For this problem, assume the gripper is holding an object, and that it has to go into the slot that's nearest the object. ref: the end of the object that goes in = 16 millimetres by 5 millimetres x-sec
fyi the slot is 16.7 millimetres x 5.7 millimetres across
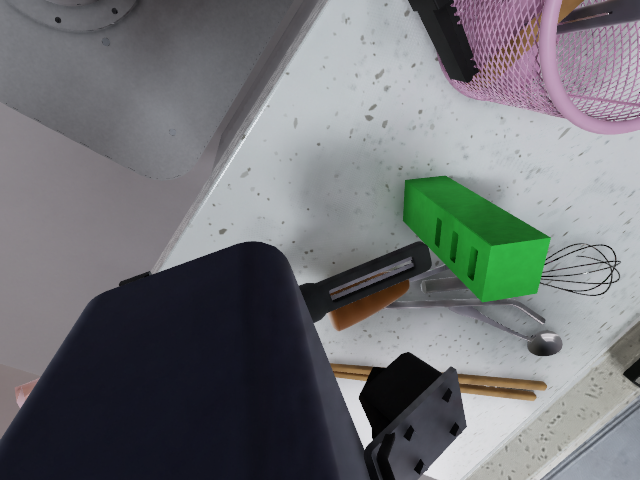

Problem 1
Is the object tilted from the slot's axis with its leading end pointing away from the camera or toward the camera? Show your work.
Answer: If it were straight, the object would be seen about 66° from end-on
It's seen about 71° from end-on
Its tail end leans 71 - 66 = 5° away from the camera, so its leading end points toward the camera
Answer: Toward
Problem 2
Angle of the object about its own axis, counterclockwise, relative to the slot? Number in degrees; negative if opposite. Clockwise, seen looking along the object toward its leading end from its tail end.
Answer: 4
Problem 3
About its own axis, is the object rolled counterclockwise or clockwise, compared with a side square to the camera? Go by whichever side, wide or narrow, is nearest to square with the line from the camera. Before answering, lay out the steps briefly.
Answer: Across its leading end, its midline runs from [425, 241] to [431, 265]
Square to the camera, that would run from [422, 240] to [434, 266]
So it's rolled about 33° clockwise
Answer: Clockwise
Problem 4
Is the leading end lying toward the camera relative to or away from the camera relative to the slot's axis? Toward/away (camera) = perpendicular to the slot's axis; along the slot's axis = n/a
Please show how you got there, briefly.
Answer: Leading end at [428, 253], slot at [453, 246]
Gap along the axis ≈ 15.4 mm
Pushed straight in, it lands at [457, 249]
Its miss has a component of 3.2 px toward the camera
Scale that way ≈ 0.97 px/mm
Offset = 3.2 / 0.97 = 3.3 mm
Answer: Toward
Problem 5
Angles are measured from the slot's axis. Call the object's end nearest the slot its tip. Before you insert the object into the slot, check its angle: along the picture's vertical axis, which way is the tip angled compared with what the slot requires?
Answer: Up
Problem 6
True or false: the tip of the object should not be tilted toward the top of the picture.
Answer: True
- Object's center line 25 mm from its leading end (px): [382, 272]
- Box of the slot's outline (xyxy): [449, 229, 458, 263]
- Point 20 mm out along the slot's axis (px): [416, 252]
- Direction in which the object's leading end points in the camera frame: [0.93, -0.37, 0.08]
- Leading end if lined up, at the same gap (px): [425, 250]
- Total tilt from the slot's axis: 15°
